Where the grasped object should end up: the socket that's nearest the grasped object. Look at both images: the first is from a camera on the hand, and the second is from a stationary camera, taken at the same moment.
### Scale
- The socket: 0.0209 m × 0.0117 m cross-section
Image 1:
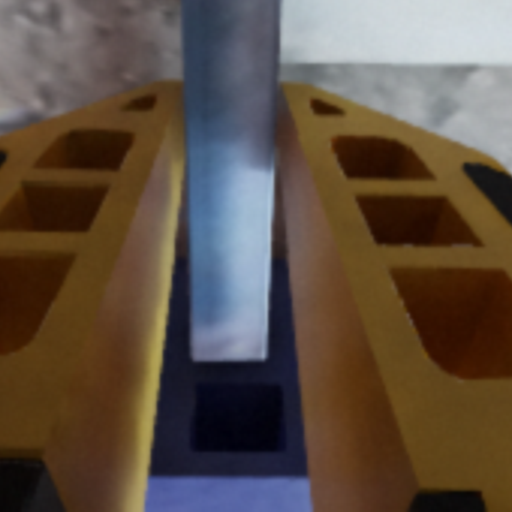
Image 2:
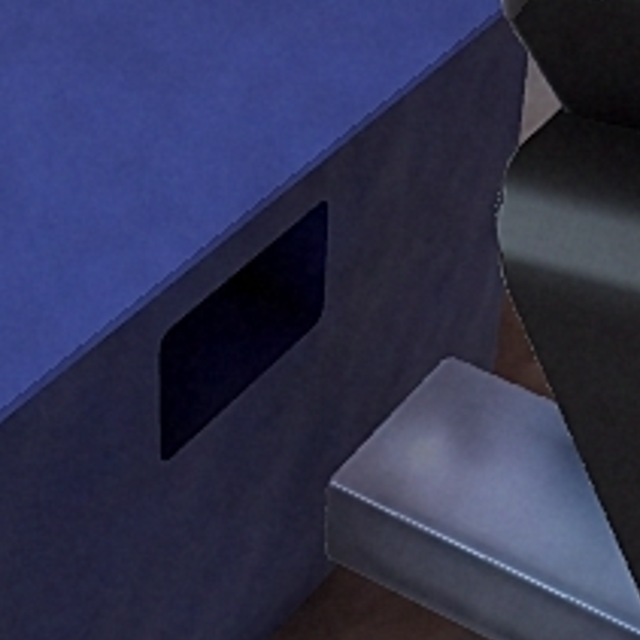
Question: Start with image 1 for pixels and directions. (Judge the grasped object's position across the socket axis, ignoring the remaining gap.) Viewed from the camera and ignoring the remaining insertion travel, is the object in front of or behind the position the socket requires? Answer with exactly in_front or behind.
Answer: behind

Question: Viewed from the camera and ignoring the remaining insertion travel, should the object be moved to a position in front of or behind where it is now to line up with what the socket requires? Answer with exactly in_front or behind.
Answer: in_front

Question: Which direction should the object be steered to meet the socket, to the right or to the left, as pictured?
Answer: It should be steered to the right.
